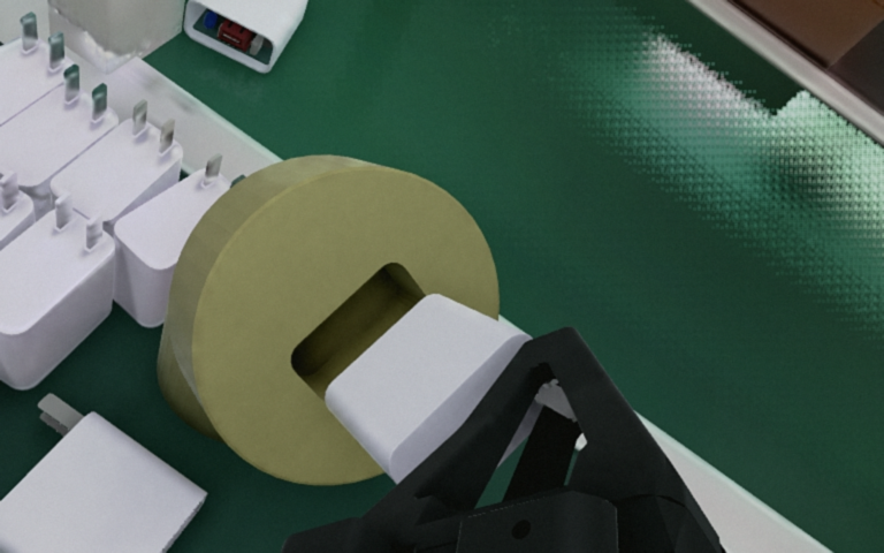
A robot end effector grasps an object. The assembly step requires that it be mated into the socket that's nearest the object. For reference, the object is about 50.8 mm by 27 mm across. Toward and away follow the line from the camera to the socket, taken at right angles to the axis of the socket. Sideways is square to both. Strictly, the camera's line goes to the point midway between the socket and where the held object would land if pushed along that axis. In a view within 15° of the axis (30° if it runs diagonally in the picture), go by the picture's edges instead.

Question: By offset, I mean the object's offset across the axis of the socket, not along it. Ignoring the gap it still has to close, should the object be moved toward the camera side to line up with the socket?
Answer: Yes
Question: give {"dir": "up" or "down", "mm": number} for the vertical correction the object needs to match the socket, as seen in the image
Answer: {"dir": "up", "mm": 1.9}
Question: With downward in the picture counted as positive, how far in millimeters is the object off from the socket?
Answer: +1.9 mm
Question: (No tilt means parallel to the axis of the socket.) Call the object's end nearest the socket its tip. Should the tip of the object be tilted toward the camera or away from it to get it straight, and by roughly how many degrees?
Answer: Toward the camera, 5°
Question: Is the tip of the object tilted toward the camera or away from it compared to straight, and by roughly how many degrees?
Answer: Away from the camera, 5°
